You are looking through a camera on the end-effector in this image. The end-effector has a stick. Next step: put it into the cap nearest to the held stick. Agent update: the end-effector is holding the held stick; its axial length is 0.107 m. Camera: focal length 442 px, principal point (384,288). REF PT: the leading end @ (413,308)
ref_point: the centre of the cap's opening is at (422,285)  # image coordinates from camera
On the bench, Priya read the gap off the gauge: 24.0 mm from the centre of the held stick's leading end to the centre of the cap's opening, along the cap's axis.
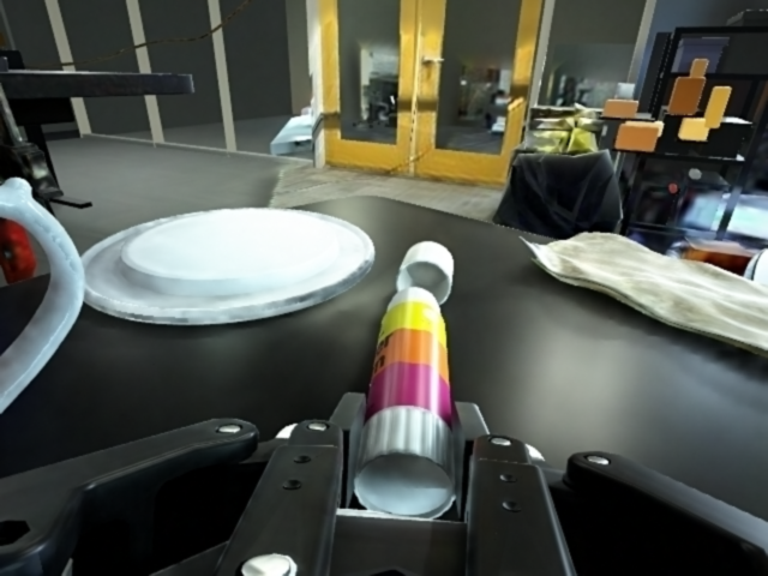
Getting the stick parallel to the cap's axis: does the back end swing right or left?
left
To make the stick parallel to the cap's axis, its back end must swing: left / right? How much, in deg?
left, 6 deg
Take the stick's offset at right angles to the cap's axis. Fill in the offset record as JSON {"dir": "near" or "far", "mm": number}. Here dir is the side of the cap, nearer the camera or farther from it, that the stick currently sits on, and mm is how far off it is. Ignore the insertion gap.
{"dir": "far", "mm": 1.9}
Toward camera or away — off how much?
1.9 mm away from the camera.
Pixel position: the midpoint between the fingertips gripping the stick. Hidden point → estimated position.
(407,429)
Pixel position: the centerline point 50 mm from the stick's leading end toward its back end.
(410,368)
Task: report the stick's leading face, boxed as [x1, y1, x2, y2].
[390, 286, 437, 328]
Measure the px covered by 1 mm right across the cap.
1.8
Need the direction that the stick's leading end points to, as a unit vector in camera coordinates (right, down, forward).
[0.09, -0.44, 0.89]
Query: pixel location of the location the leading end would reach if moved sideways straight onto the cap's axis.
(417,305)
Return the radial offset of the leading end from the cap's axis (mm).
2.4 mm
